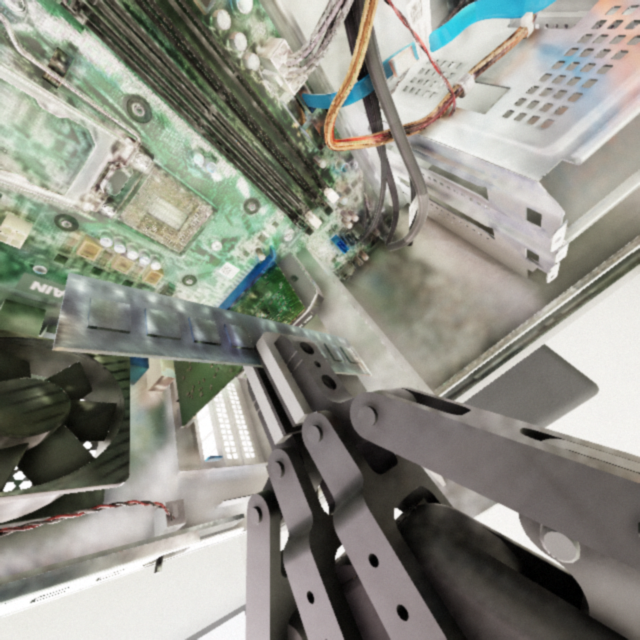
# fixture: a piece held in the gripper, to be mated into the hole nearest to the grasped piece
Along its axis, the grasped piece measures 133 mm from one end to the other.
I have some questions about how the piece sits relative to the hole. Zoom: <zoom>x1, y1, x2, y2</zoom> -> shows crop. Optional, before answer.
<zoom>170, 210, 450, 490</zoom>
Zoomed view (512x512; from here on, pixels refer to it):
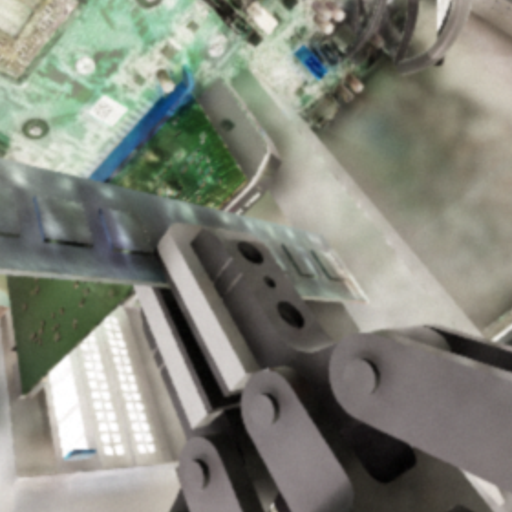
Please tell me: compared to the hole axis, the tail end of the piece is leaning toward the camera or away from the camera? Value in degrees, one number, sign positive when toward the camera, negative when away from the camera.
-4
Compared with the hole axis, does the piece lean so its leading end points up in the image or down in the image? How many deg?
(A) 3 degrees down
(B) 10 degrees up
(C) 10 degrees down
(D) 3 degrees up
B
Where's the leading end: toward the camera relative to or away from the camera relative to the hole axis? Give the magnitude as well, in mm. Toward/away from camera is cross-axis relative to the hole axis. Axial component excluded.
Toward, 5 mm
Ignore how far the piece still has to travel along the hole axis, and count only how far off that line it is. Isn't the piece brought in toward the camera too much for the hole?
Yes
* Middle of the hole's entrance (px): (338, 267)
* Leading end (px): (343, 267)
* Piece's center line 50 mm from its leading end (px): (232, 248)
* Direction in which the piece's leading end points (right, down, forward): [0.68, 0.19, 0.71]
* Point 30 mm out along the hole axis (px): (292, 243)
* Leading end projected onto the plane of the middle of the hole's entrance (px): (350, 270)
